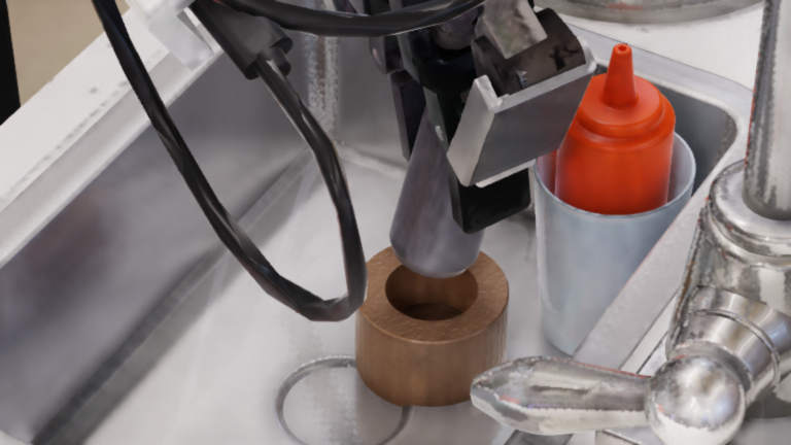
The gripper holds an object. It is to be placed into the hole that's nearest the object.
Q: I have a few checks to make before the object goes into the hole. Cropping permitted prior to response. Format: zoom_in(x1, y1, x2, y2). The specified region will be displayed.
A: zoom_in(320, 150, 540, 370)
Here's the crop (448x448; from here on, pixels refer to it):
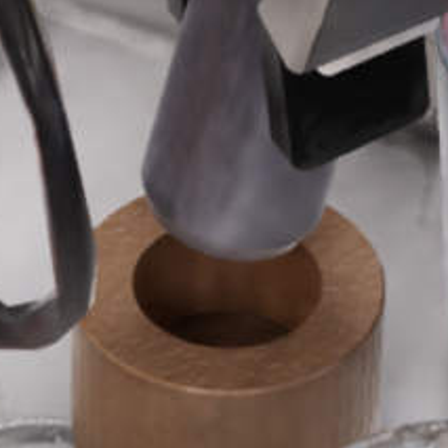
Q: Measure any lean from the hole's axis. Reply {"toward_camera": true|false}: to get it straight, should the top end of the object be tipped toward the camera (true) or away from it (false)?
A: {"toward_camera": true}
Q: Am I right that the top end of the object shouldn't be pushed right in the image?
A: Yes
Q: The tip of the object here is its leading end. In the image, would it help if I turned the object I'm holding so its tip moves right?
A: Yes
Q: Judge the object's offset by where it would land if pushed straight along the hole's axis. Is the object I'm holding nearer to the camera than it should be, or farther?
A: It's farther than it should be.
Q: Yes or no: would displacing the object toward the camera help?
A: Yes
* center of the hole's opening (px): [227, 282]
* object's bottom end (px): [225, 210]
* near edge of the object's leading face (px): [226, 262]
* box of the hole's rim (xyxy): [132, 218, 322, 348]
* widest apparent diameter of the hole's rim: 190 px
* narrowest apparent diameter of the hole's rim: 129 px
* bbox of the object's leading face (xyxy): [144, 157, 306, 263]
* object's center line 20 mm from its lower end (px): [257, 105]
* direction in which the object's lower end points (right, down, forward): [-0.22, 0.78, 0.59]
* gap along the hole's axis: 11 mm
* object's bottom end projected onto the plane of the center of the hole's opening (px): [224, 262]
